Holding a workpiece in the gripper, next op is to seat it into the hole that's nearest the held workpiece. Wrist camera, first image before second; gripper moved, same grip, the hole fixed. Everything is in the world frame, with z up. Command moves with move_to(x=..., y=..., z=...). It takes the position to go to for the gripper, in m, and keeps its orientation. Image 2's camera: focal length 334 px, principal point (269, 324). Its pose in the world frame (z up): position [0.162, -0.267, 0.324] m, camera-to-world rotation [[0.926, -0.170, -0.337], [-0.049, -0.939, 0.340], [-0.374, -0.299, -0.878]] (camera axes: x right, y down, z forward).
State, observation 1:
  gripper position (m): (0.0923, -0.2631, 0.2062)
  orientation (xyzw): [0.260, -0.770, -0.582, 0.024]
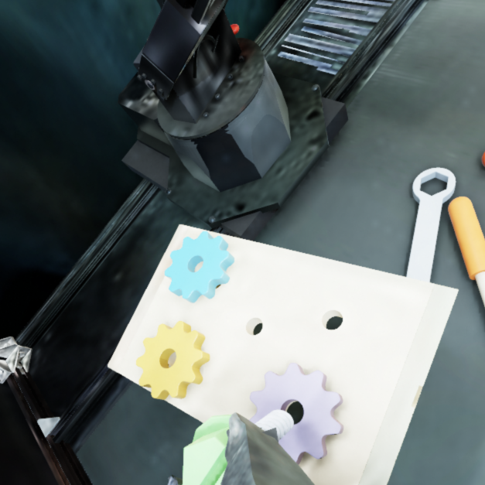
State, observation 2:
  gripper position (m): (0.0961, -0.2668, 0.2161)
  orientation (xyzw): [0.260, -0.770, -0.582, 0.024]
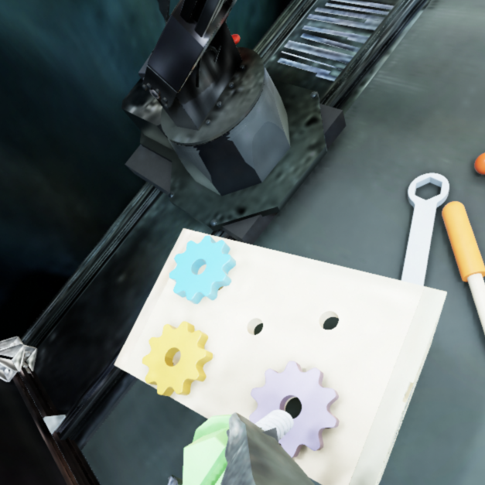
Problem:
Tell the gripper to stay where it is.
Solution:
move_to(x=0.0961, y=-0.2668, z=0.2161)
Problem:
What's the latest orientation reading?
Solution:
[0.260, -0.770, -0.582, 0.024]
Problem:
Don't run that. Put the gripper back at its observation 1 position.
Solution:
move_to(x=0.0923, y=-0.2631, z=0.2062)
